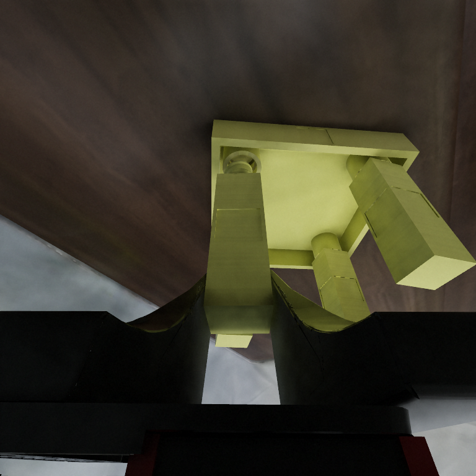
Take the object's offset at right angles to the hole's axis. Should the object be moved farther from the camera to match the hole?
Yes
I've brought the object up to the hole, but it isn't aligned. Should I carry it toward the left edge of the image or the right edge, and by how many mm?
The right edge, 2.2 mm
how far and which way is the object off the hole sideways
2.2 mm left
